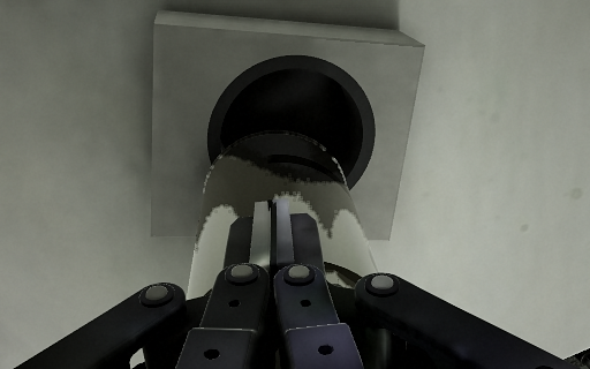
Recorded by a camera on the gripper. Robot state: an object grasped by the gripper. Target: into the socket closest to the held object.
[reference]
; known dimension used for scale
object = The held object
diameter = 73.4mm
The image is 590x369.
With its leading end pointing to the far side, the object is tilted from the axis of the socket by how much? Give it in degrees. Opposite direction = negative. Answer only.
2
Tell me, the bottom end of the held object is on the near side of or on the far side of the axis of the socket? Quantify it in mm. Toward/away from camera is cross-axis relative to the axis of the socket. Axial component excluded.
19.3 mm to the far side
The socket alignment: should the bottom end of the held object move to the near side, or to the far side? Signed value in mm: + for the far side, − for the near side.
-19.3
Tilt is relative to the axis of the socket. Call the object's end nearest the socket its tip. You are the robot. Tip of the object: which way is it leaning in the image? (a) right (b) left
a
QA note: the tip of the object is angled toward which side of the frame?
Right
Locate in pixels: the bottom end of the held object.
(275, 199)
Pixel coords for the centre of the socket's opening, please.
(292, 140)
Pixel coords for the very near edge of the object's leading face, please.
(250, 134)
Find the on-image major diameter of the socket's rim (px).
144
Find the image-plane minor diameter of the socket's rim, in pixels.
134
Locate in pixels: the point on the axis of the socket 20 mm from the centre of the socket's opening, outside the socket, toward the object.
(299, 153)
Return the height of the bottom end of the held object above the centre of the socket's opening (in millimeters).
19.1
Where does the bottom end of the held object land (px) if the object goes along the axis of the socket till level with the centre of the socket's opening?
(271, 184)
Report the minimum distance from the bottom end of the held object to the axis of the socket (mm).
27.1
